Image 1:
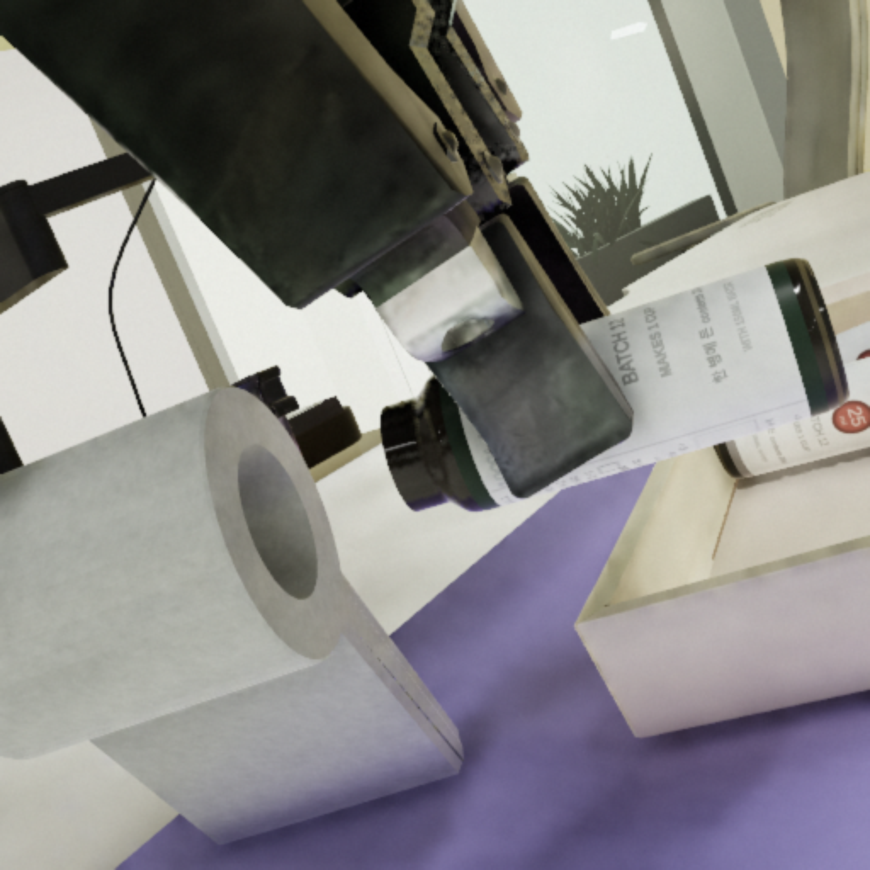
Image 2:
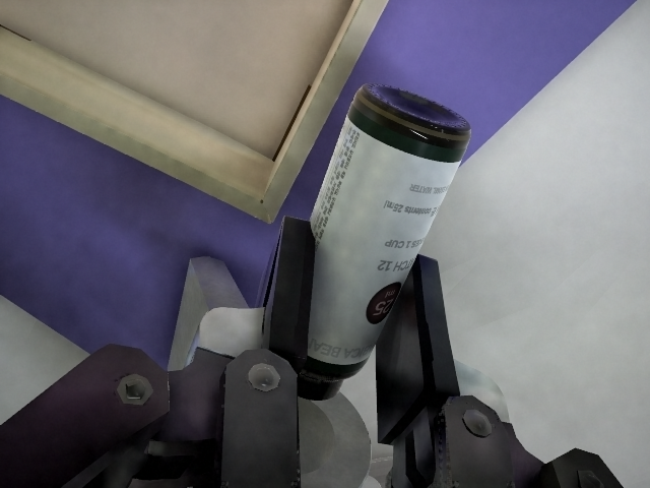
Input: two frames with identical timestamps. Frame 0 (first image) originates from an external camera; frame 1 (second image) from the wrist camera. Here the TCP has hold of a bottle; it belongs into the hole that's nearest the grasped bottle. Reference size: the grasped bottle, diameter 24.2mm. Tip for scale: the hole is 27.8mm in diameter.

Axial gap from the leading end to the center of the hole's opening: 24.0 mm
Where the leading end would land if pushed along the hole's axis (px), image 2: (282, 436)
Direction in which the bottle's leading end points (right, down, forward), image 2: [-0.32, 0.84, 0.45]
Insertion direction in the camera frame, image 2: [-0.28, 0.82, 0.50]
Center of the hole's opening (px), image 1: (279, 520)
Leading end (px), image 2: (307, 372)
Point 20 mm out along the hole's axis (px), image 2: (305, 377)
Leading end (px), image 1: (402, 458)
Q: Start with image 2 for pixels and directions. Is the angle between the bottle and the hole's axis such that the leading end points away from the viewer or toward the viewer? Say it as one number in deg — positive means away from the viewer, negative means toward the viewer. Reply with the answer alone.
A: -3
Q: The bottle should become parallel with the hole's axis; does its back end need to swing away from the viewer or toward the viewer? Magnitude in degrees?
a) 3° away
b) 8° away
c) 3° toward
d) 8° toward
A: c
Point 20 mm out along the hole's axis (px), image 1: (385, 481)
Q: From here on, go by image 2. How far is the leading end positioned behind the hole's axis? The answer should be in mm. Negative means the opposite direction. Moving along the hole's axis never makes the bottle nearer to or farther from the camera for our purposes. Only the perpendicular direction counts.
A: -2.6
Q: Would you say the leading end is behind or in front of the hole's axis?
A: In front
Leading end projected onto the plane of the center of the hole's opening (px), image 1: (274, 506)
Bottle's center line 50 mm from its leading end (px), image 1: (698, 368)
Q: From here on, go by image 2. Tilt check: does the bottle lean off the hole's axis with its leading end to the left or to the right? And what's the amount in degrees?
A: Left, 1°
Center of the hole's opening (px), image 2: (286, 429)
